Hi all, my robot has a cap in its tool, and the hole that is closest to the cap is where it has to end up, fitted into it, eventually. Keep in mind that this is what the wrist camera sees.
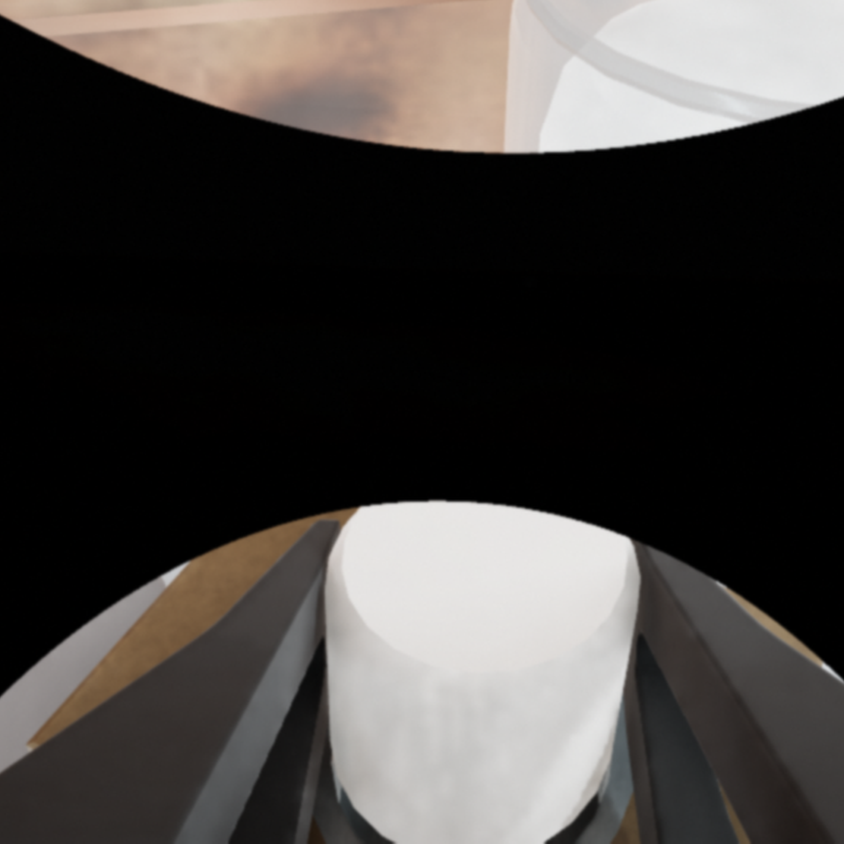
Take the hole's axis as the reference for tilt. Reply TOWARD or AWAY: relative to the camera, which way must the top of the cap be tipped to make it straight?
TOWARD
